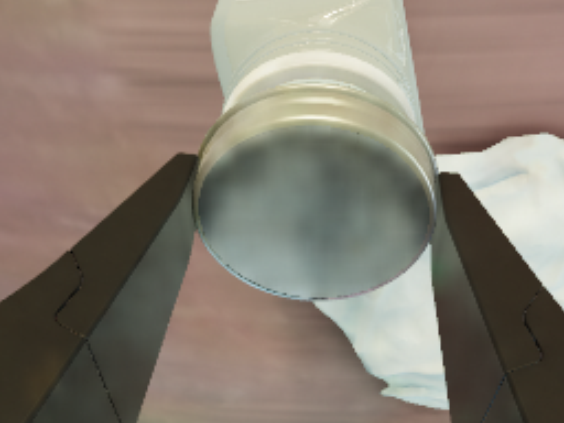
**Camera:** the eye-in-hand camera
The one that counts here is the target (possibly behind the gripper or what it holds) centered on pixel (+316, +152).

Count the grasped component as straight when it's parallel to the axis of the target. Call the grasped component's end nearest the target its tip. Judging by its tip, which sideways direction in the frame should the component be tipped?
Left

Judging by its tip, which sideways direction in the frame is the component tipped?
Right

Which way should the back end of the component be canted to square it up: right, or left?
It should be canted right.
